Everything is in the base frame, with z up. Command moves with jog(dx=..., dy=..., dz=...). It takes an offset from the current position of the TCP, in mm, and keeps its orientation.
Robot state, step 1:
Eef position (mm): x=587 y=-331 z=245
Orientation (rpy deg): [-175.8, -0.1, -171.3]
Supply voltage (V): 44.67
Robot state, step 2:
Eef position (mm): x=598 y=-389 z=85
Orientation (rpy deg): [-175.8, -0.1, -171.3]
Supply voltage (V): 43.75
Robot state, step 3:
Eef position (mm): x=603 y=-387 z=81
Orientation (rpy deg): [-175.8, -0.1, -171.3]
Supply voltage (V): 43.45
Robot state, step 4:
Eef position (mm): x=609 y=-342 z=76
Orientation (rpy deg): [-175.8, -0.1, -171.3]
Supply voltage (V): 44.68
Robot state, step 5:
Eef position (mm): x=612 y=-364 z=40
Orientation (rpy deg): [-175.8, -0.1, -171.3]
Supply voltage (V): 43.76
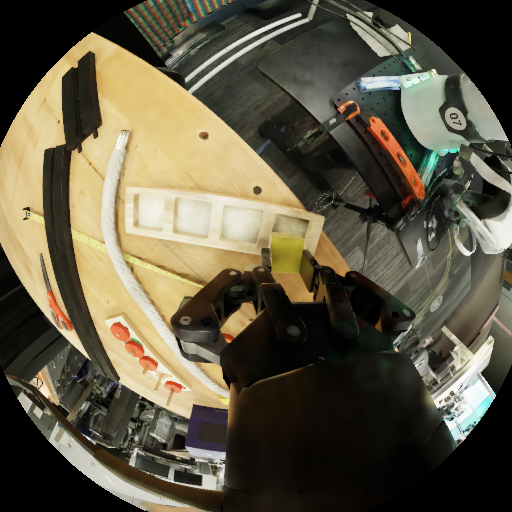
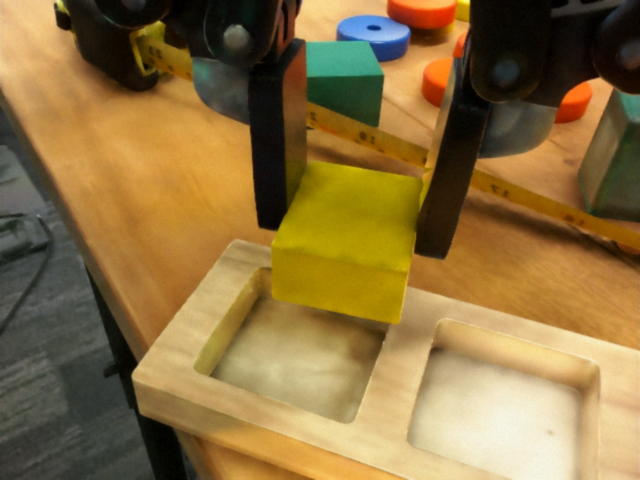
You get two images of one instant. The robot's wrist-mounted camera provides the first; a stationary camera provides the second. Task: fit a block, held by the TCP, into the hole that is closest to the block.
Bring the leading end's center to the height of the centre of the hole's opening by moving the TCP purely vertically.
jog(dx=0, dy=0, dz=-18)
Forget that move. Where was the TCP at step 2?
x=598 y=-389 z=85
